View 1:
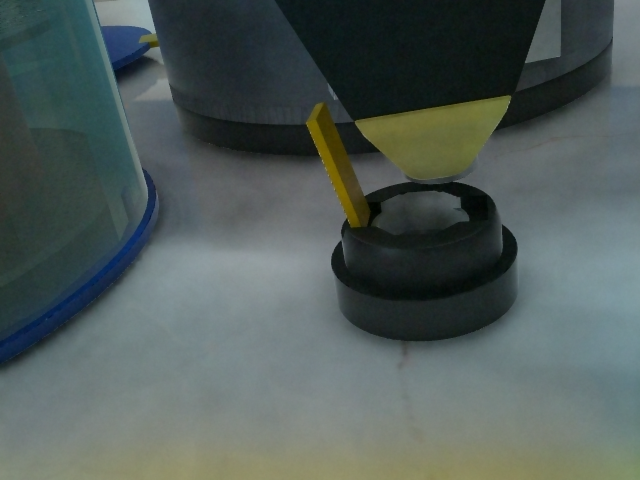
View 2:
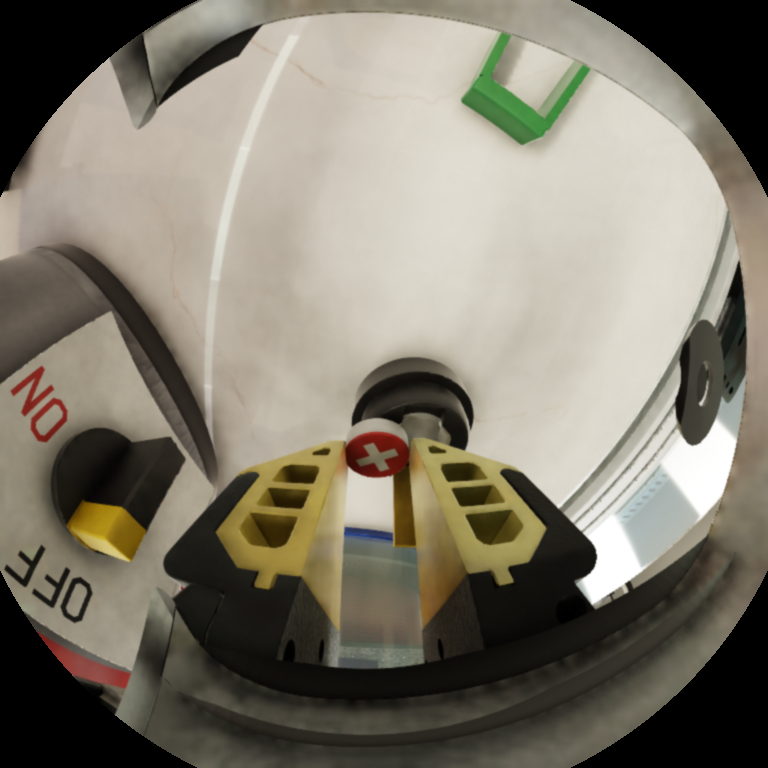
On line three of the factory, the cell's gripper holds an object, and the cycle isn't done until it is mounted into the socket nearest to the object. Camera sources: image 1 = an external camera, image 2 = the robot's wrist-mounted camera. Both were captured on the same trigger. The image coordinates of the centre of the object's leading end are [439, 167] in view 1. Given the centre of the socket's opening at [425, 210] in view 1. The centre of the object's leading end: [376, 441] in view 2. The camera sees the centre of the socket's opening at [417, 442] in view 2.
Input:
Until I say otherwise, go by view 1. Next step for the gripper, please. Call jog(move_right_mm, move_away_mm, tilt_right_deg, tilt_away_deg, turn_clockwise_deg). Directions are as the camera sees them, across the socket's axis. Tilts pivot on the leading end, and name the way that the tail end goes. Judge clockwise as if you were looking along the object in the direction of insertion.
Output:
jog(-5.0, -15.8, 2, 1, 0)
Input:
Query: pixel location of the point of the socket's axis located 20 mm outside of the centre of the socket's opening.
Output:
[418, 142]
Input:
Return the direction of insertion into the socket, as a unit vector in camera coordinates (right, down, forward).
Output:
[0.15, 0.87, 0.47]
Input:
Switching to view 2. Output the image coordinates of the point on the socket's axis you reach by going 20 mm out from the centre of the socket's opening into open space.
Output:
[424, 481]
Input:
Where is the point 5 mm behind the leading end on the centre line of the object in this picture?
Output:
[376, 451]
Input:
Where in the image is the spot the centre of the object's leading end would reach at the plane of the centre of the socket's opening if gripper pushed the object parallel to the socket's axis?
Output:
[376, 431]
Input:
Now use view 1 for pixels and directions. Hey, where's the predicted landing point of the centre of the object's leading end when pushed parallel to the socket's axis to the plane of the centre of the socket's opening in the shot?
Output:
[441, 184]
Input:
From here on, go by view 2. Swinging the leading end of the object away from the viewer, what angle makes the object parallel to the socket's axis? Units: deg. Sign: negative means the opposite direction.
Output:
1.8
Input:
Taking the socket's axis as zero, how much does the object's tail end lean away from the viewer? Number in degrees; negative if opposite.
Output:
1.8
